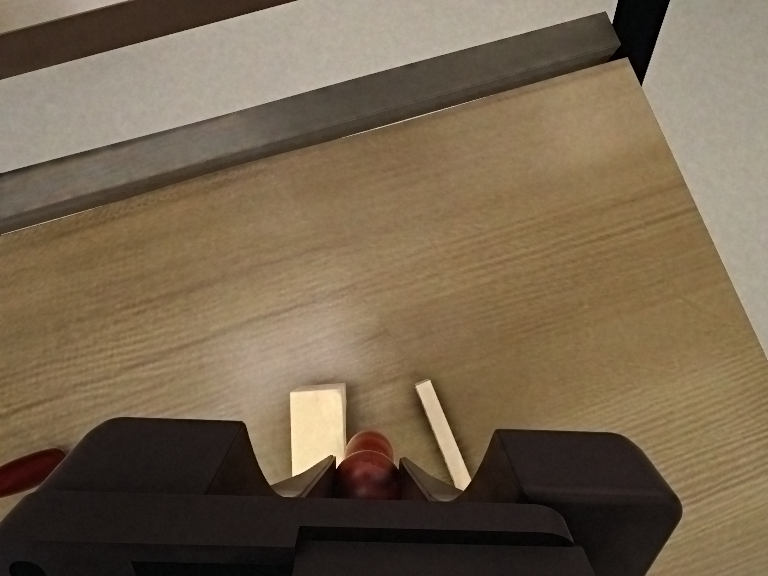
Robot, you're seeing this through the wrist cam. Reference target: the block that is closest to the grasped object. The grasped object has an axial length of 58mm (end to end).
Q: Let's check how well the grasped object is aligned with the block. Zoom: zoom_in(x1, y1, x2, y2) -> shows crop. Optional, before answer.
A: zoom_in(300, 310, 550, 560)
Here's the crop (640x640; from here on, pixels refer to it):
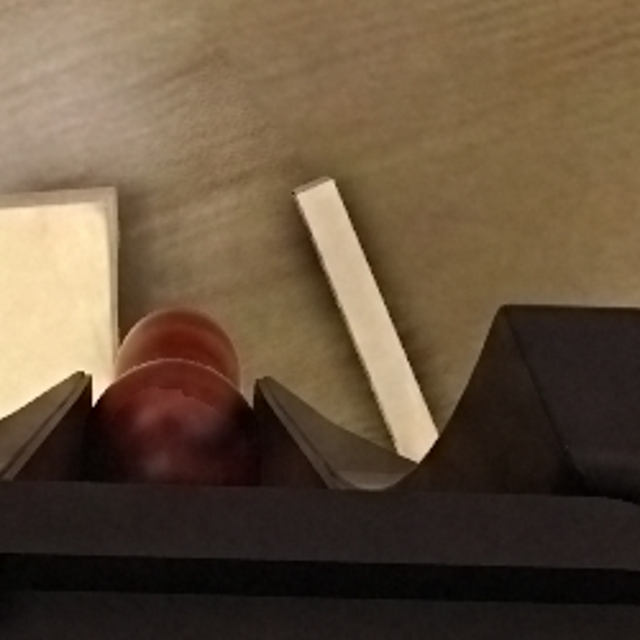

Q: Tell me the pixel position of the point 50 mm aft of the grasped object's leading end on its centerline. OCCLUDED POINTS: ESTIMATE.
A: (170, 467)

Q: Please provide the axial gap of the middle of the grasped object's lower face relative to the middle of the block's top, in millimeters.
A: 16 mm

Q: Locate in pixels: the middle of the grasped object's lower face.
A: (178, 369)

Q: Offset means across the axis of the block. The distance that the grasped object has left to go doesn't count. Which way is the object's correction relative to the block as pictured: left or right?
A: Left

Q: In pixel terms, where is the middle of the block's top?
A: (45, 354)

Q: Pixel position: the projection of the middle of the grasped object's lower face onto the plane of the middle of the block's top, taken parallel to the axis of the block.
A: (179, 347)

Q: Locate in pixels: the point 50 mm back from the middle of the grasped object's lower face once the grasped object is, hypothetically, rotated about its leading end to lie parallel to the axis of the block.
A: (175, 474)

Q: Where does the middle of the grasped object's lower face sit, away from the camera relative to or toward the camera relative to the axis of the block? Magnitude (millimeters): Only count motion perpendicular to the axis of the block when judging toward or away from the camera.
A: toward, 9 mm

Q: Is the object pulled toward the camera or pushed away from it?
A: pulled

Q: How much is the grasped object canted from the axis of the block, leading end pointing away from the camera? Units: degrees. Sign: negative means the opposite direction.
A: 1

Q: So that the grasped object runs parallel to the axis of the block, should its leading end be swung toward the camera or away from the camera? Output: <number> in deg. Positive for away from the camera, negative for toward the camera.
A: -1

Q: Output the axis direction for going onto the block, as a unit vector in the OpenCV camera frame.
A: [-0.03, 0.14, 0.99]

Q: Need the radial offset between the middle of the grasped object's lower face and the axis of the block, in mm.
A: 28 mm
